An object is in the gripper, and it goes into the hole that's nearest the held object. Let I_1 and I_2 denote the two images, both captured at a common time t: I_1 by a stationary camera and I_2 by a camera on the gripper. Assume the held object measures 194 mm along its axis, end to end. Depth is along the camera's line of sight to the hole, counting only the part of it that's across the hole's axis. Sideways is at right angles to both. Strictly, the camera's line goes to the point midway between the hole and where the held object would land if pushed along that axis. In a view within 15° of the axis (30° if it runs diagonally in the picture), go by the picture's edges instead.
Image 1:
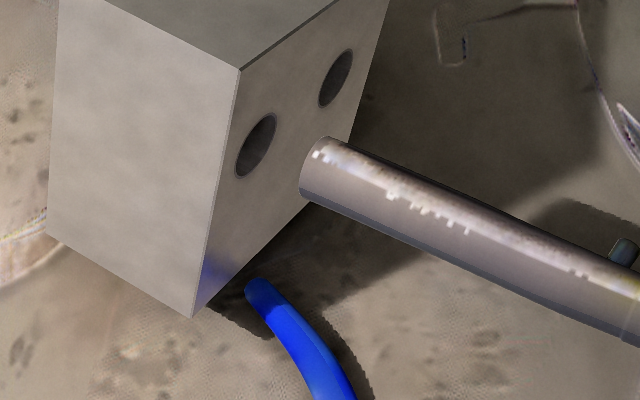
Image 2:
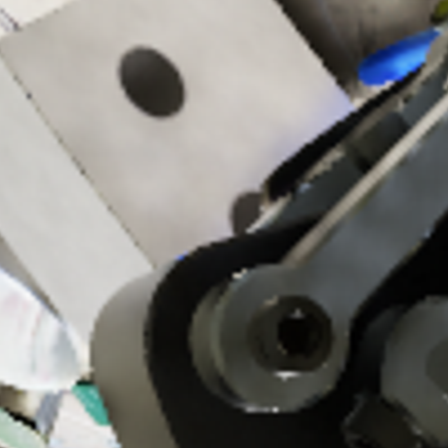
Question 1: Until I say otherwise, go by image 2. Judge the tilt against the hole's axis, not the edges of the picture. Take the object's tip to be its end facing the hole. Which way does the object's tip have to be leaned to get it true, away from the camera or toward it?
Toward

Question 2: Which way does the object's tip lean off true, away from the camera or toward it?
Away

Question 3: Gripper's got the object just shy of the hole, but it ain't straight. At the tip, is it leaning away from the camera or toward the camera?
Away

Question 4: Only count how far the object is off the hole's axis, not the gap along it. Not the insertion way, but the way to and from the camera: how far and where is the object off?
3 mm too close to the camera

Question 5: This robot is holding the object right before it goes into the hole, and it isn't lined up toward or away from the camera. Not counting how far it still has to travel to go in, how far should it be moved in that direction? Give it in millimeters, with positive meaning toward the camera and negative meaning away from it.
-3 mm
